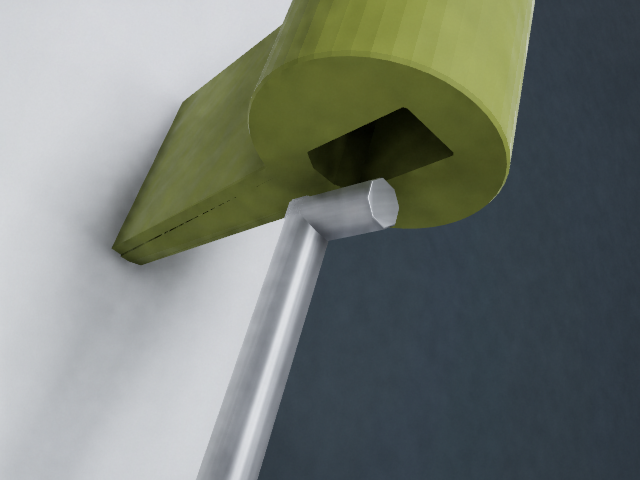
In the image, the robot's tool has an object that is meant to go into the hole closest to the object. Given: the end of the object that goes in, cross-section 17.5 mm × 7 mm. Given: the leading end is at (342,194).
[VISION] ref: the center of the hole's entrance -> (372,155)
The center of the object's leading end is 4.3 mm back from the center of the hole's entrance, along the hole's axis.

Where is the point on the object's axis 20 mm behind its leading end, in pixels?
(307,313)

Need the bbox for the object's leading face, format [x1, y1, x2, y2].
[295, 171, 398, 213]

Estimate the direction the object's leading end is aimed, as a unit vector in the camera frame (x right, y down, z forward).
[0.26, -0.83, 0.49]

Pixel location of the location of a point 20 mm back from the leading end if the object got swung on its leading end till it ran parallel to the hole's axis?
(307,313)

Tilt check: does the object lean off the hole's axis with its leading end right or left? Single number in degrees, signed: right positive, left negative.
0

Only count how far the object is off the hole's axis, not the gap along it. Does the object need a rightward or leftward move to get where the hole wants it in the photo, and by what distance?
Rightward, 2.6 mm

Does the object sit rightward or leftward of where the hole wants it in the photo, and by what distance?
Leftward, 2.6 mm

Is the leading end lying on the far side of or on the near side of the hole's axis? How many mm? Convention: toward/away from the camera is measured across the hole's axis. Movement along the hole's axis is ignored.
far side, 5.6 mm

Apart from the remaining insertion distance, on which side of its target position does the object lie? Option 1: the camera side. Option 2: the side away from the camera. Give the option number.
2

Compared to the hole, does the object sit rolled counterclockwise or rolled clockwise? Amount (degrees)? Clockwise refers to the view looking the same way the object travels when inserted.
clockwise, 7°
